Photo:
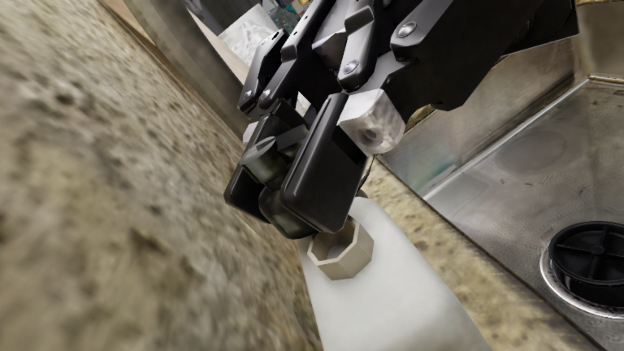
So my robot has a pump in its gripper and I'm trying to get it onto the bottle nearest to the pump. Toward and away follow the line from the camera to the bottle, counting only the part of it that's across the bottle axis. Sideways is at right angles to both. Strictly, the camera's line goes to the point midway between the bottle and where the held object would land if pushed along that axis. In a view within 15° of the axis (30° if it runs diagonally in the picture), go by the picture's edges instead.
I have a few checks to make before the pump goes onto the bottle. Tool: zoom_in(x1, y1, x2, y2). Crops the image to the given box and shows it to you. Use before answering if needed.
zoom_in(210, 110, 390, 290)
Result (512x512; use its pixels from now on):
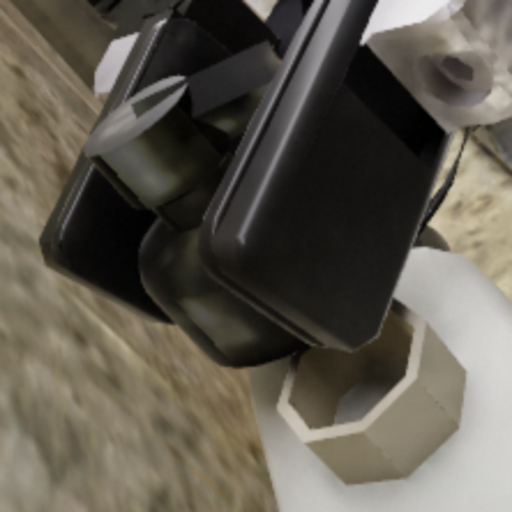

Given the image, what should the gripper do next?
Move the pump 15 mm closer to the camera. Then push it straight on.
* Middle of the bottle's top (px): [349, 366]
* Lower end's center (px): [288, 296]
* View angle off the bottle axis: 52.8 deg
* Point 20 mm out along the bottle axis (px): [242, 246]
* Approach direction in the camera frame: [0.57, 0.69, 0.44]
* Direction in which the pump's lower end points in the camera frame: [0.56, 0.71, 0.43]
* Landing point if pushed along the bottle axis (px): [302, 311]
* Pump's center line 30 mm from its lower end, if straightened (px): [131, 122]
